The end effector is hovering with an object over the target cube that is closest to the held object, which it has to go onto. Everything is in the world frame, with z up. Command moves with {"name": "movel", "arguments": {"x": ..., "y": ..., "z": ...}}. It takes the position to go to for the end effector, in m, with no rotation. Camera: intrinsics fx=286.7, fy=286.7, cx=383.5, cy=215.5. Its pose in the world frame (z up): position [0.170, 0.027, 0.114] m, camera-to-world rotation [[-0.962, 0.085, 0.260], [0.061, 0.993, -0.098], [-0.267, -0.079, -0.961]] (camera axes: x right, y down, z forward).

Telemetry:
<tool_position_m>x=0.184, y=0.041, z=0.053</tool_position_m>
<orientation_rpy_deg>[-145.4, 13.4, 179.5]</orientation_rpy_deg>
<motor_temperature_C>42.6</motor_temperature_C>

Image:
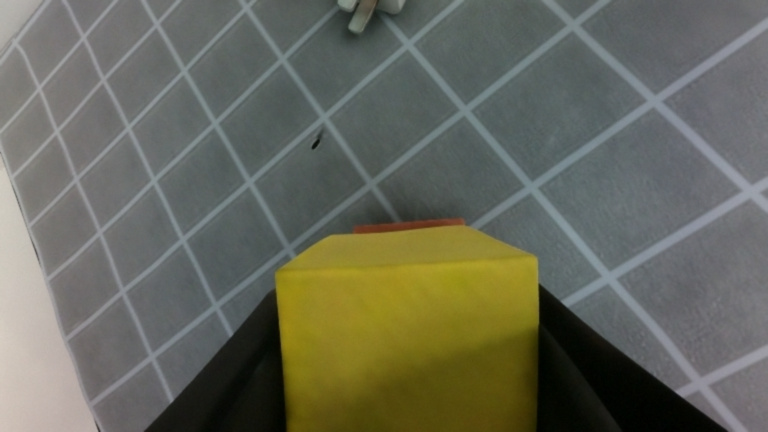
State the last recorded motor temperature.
42.6 C

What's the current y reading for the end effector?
0.041 m

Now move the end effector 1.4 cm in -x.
{"name": "movel", "arguments": {"x": 0.170, "y": 0.041, "z": 0.053}}

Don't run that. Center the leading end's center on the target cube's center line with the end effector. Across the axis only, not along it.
{"name": "movel", "arguments": {"x": 0.184, "y": 0.039, "z": 0.053}}
